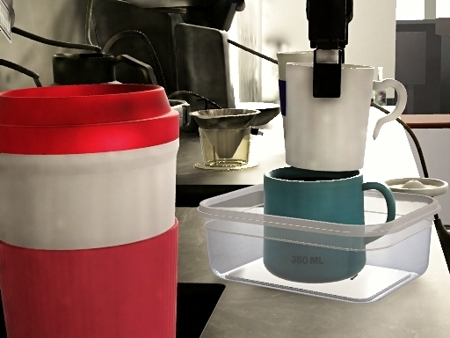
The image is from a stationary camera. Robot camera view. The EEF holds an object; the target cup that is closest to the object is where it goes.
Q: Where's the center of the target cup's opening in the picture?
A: (313, 172)
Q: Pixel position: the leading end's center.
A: (324, 164)
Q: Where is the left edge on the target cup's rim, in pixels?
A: (267, 173)
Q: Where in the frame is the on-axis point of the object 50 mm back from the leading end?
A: (327, 105)
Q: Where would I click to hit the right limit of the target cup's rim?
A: (359, 172)
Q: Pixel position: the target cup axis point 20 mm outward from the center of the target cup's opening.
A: (312, 148)
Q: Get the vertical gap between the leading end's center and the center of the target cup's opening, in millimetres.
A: 4.3 mm
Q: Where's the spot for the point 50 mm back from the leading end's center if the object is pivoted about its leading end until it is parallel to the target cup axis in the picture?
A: (323, 105)
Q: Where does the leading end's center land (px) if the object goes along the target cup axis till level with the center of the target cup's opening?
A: (324, 169)
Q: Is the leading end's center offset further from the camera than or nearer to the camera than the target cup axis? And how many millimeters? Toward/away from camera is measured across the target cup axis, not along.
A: Unclear from this view: probably between 5.0 mm further and 25.0 mm further. I'd look again from closer, or from another side.
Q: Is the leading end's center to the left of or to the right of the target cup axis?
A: Right
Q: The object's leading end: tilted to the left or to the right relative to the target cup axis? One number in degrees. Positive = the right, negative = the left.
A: -4
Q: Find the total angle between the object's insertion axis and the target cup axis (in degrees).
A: 4°
